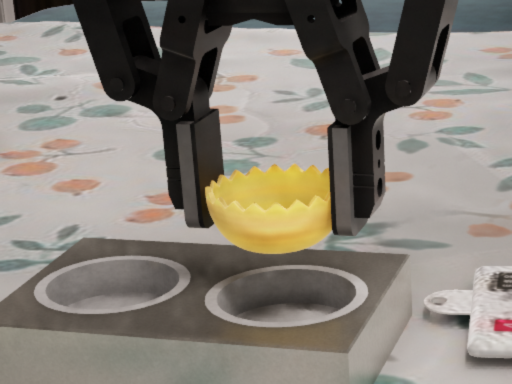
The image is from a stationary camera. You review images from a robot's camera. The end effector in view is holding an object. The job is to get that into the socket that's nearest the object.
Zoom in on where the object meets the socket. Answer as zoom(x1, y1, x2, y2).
zoom(150, 144, 390, 384)
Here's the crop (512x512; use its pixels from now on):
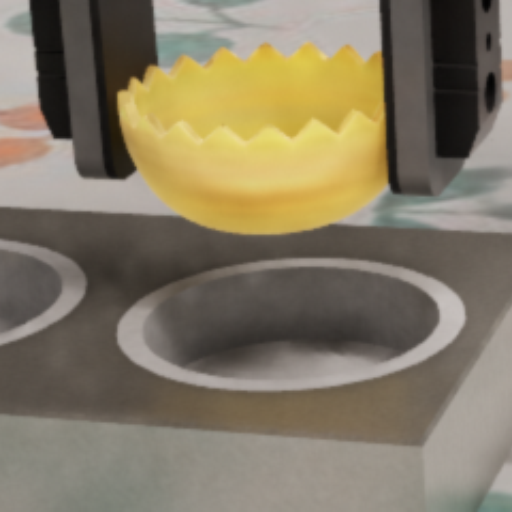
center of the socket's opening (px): (290, 320)
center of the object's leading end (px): (275, 211)
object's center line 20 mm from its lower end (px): (267, 91)
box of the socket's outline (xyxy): [142, 266, 439, 380]
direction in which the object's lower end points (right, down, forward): [0.07, 0.95, 0.29]
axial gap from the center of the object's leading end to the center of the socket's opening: 14.9 mm
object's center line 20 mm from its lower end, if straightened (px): (267, 91)
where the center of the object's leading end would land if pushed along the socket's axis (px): (281, 298)
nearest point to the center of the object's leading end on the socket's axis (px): (284, 232)
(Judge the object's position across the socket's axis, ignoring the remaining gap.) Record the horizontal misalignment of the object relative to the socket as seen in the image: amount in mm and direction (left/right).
1.3 mm left
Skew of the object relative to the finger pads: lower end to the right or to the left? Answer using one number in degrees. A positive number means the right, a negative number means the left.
0
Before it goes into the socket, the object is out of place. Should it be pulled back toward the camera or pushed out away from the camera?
Pulled back
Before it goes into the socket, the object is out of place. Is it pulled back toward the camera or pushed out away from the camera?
Pushed out
